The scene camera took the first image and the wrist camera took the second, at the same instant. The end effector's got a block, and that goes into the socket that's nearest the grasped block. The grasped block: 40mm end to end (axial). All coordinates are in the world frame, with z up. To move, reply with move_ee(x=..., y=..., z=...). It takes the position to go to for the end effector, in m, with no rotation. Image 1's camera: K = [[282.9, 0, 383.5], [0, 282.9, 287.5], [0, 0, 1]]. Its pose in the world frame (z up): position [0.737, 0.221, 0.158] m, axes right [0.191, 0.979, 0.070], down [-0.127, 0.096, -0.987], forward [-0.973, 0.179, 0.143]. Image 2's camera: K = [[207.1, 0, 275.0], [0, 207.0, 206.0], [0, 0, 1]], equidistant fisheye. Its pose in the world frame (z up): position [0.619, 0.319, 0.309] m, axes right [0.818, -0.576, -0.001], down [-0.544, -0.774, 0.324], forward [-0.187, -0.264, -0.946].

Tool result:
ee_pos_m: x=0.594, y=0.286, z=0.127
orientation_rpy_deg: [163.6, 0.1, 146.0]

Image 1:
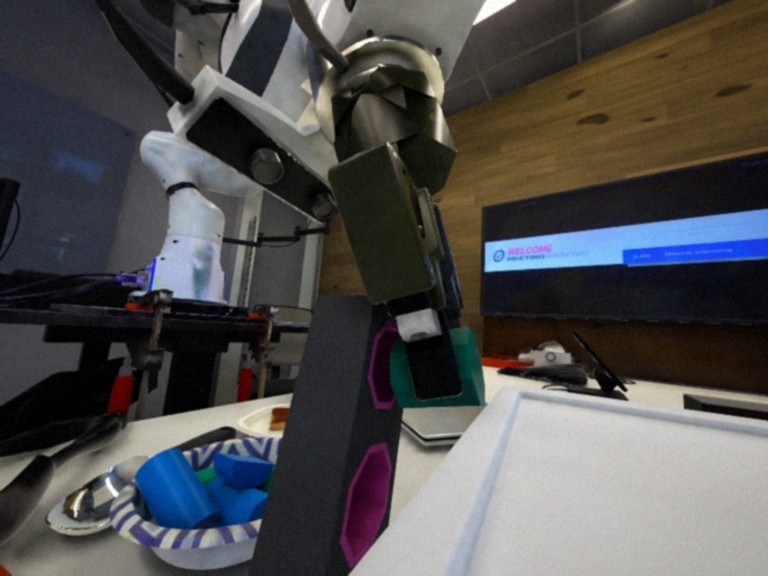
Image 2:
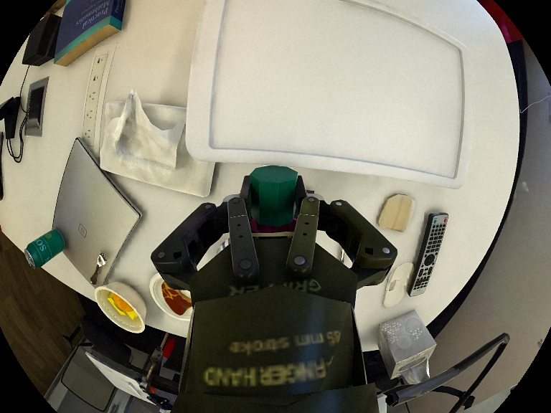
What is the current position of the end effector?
x=0.594, y=0.286, z=0.127
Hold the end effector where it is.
move_ee(x=0.594, y=0.286, z=0.127)
